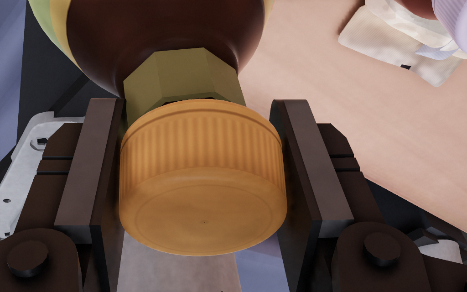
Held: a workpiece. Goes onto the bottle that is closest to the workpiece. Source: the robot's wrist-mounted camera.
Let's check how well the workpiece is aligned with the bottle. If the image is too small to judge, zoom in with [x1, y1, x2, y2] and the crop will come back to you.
[130, 0, 370, 240]
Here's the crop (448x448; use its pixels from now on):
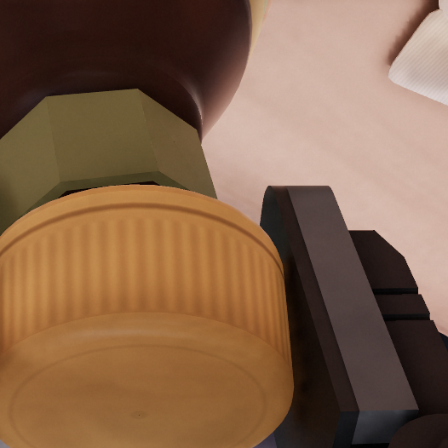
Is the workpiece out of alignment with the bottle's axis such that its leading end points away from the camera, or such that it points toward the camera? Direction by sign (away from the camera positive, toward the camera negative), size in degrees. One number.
1
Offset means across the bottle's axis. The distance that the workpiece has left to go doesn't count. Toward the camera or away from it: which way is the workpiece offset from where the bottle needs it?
Toward
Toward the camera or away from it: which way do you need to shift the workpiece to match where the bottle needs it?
Away
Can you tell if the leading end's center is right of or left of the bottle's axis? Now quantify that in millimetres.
Right, 2 mm
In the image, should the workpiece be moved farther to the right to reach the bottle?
No
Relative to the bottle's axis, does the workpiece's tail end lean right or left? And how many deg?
Left, 8°
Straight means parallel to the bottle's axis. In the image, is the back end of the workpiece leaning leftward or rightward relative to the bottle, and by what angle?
Leftward, 8°
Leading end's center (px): [134, 280]
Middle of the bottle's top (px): [111, 252]
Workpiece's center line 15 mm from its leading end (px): [137, 403]
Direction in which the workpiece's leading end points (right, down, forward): [-0.06, -0.79, 0.61]
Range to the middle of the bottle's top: 10.4 cm
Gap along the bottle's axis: 6 mm
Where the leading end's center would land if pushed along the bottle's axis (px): [124, 237]
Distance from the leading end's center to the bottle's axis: 3 mm
